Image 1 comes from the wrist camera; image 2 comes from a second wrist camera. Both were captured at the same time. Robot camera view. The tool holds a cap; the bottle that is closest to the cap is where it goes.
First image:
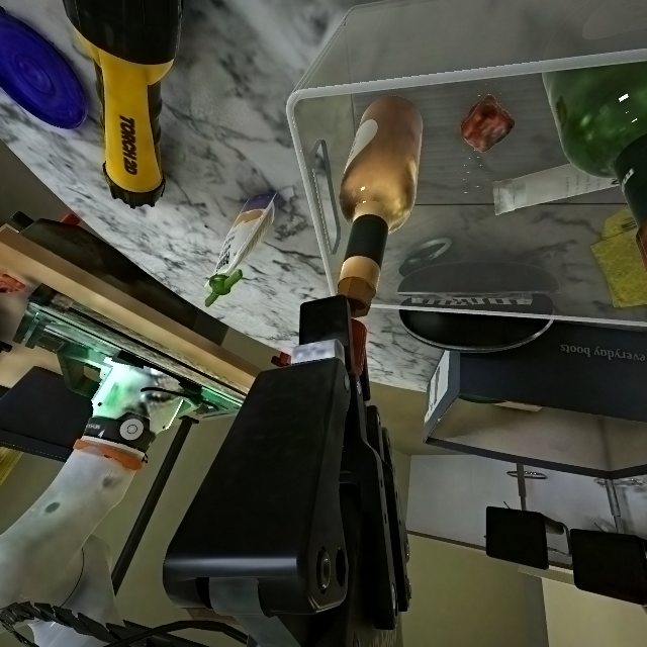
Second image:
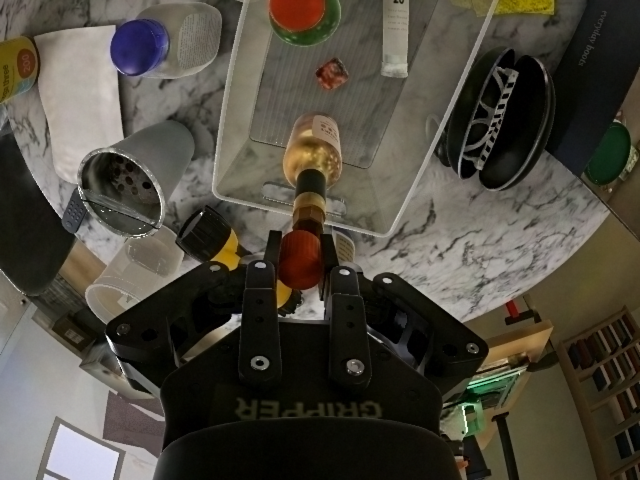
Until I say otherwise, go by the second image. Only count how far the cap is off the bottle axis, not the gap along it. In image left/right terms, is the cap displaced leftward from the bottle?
Yes
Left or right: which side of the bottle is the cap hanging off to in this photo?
left
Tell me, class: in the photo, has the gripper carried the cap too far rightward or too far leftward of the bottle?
It has carried it too far leftward.
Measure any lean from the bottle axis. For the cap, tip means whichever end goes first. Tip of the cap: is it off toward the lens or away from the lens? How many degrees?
Away from the lens, 8°
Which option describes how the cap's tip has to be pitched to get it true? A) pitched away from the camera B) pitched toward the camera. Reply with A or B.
B
